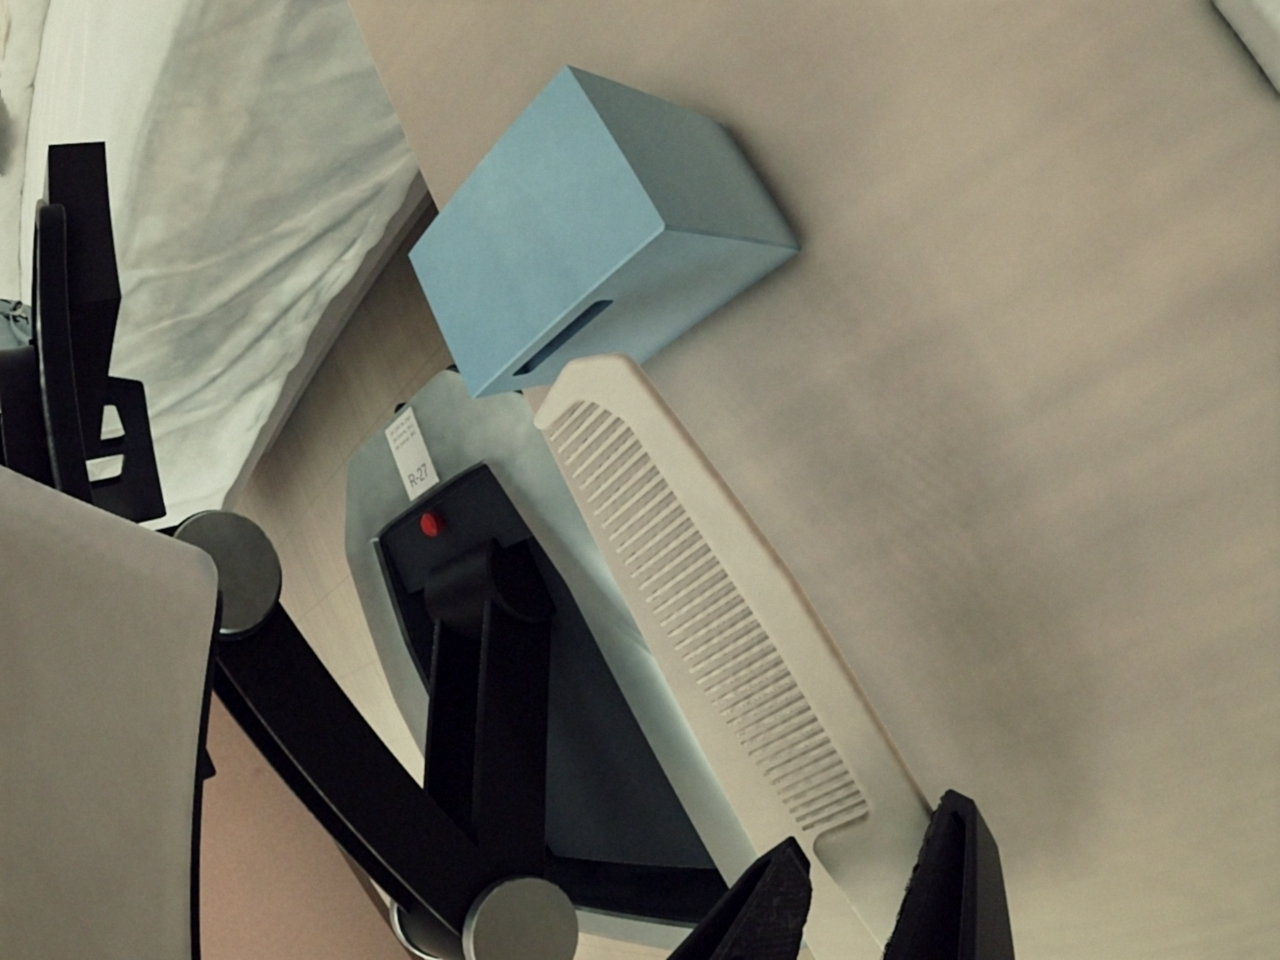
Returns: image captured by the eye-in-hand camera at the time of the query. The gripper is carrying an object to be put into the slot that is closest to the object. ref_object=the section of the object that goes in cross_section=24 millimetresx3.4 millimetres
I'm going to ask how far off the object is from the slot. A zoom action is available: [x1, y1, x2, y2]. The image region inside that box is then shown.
[230, 270, 920, 960]
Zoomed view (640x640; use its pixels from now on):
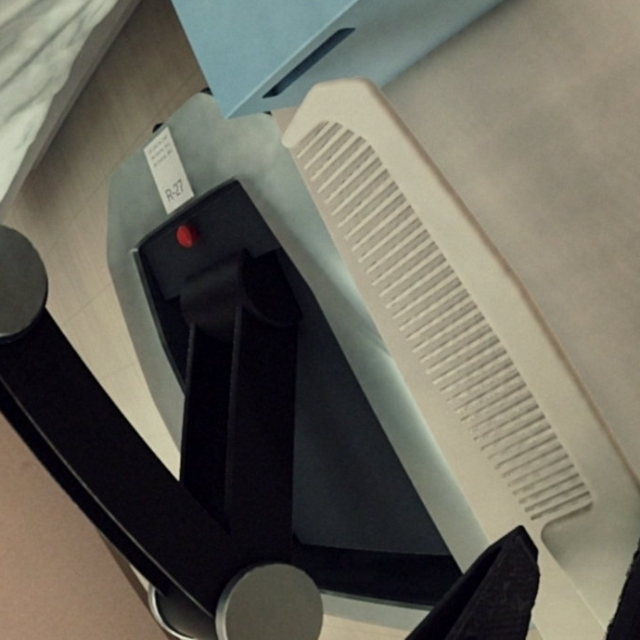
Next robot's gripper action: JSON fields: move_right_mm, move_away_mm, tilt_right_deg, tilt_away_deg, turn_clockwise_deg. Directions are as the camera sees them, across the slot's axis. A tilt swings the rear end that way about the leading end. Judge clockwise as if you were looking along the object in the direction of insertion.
{"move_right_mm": 0.5, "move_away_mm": 3.7, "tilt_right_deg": -5, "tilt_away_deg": -3, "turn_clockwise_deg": -9}
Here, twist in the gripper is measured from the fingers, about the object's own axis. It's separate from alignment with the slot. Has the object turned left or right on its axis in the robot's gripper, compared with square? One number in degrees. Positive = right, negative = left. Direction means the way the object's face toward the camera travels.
-1
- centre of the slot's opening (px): (306, 64)
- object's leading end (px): (314, 86)
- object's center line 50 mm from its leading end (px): (456, 316)
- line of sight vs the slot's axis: 72°
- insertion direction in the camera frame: [-0.45, -0.89, 0.07]
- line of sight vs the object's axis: 78°
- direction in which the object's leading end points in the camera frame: [-0.53, -0.85, 0.01]
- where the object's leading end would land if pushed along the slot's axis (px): (301, 60)
